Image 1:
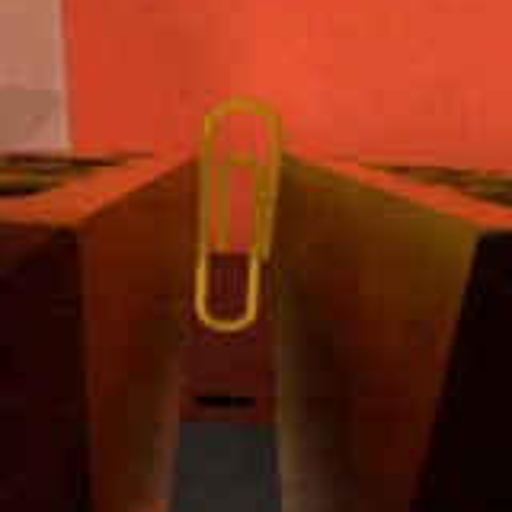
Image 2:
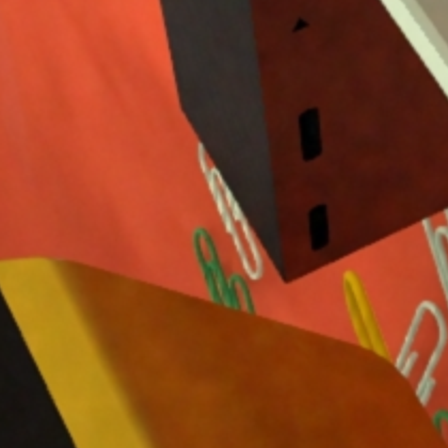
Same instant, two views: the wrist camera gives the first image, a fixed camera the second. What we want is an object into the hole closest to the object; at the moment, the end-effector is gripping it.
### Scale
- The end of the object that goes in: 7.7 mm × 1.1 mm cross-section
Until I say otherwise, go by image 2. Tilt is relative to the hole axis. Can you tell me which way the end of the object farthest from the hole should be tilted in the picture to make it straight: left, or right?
Right
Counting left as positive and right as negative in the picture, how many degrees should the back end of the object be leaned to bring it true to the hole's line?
-10°
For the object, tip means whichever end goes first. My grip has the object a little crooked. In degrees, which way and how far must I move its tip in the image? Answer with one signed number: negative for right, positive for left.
10°
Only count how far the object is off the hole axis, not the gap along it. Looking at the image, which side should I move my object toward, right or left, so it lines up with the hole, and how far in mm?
Right, 4.3 mm
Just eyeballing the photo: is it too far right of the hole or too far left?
It's too far left.
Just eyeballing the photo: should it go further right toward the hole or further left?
It should go further right.
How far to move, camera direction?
1.1 mm away from the camera.
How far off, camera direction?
1.1 mm too close to the camera.
